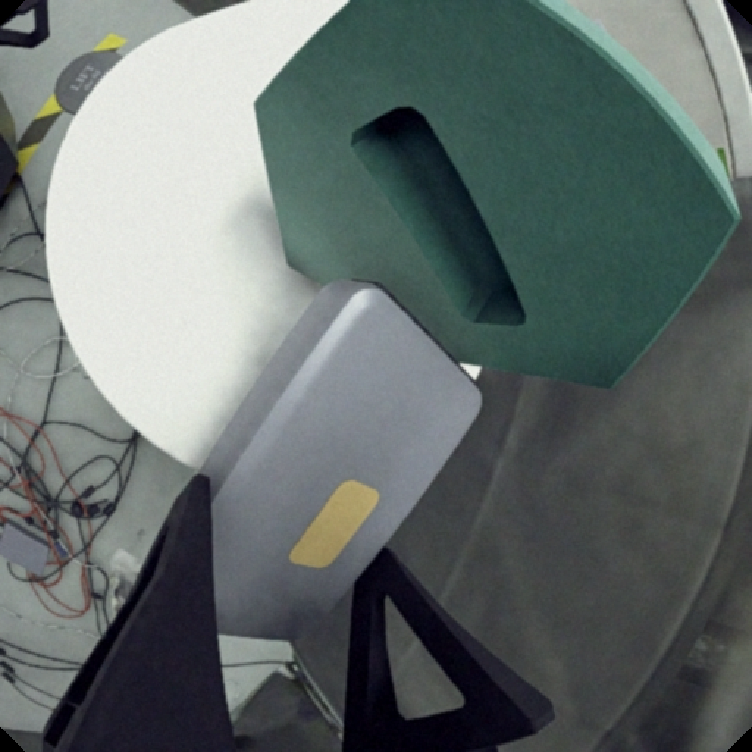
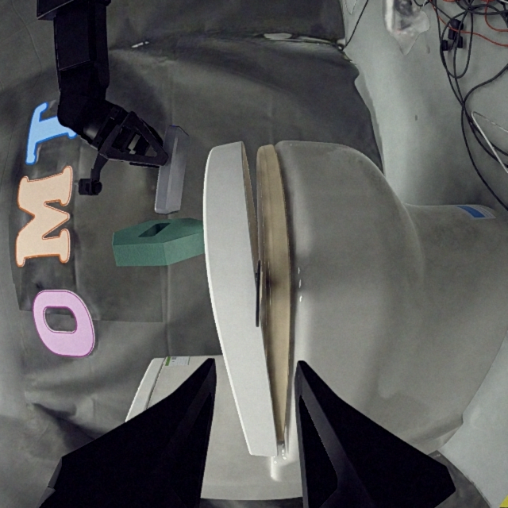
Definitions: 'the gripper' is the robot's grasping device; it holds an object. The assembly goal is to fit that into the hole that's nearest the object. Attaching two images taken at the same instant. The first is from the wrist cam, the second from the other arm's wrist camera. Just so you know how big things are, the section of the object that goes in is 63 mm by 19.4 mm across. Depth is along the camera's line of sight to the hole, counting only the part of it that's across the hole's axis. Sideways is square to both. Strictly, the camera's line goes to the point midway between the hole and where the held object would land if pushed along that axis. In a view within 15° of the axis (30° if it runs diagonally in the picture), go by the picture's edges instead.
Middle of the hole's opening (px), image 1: (447,232)
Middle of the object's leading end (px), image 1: (424,336)
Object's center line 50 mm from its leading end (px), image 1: (326,477)
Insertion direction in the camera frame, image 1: [0.55, -0.78, 0.30]
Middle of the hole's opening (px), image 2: (155,229)
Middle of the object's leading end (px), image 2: (167,213)
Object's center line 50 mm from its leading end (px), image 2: (172,177)
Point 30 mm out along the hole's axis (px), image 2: (152,207)
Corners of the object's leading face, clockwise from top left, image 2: (156,213), (168,211), (178,212), (166,215)
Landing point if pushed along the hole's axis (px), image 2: (169,224)
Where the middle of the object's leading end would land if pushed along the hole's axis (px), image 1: (450,298)

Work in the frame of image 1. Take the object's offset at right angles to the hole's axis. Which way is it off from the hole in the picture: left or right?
Right

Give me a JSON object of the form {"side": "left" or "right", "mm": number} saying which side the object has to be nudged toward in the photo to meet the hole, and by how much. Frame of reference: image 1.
{"side": "left", "mm": 11}

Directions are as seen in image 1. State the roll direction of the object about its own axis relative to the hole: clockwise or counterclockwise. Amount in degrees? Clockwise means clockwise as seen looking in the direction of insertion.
Counterclockwise, 1°

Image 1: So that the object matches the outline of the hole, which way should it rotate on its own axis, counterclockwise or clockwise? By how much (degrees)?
Clockwise, 1°

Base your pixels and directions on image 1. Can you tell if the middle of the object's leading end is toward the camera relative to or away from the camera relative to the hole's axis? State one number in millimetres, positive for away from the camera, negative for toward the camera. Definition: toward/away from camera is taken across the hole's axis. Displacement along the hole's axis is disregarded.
24

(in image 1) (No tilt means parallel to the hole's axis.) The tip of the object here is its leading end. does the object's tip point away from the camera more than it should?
no

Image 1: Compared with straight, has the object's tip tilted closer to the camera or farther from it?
Closer to the camera.

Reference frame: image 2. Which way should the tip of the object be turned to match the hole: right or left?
Right

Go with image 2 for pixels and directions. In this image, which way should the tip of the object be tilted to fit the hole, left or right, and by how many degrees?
Right, 13 degrees
